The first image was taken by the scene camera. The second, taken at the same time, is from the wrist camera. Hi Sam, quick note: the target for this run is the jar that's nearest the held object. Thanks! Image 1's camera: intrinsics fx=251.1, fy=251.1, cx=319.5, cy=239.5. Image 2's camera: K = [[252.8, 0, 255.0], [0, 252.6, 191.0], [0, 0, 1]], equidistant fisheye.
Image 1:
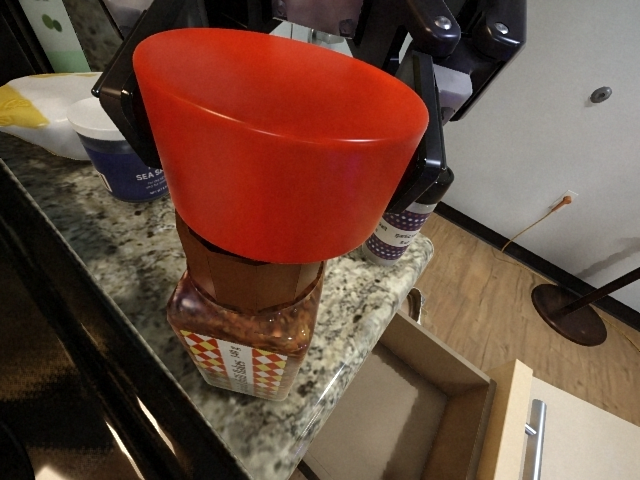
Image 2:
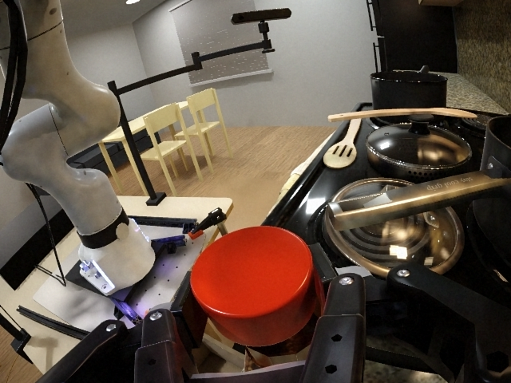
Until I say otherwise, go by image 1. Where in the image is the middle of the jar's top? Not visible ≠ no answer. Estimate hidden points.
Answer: (259, 202)
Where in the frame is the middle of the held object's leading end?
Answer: (283, 187)
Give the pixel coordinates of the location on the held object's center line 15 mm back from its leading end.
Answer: (288, 136)
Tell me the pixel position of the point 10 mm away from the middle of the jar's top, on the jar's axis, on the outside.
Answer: (259, 176)
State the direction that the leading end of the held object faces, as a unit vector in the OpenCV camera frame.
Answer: [-0.20, 0.66, 0.73]
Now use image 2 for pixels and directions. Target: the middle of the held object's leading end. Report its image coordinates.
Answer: (261, 300)
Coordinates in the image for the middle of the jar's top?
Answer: (280, 314)
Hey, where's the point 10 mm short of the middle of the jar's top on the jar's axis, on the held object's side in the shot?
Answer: (277, 305)
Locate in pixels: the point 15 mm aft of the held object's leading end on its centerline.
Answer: (255, 283)
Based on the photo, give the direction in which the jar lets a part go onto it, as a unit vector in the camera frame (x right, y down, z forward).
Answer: [0.21, 0.84, 0.50]
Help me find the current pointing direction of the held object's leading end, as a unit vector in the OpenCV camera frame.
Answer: [0.22, 0.83, 0.51]
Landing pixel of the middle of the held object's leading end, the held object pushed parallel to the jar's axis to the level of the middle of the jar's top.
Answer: (265, 310)
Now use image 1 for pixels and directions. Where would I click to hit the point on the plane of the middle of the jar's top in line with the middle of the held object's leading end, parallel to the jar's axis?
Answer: (280, 215)
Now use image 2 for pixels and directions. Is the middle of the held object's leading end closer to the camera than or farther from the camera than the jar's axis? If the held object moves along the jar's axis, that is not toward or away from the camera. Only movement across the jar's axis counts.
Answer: farther
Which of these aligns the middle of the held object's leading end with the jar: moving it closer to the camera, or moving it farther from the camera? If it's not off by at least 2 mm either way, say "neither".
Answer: closer
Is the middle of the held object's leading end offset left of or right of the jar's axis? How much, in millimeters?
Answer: 7 mm left
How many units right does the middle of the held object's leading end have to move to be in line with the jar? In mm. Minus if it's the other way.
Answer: 7
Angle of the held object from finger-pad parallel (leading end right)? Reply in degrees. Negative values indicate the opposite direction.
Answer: 0
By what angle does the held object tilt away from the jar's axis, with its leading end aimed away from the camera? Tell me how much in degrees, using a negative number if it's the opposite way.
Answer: 0
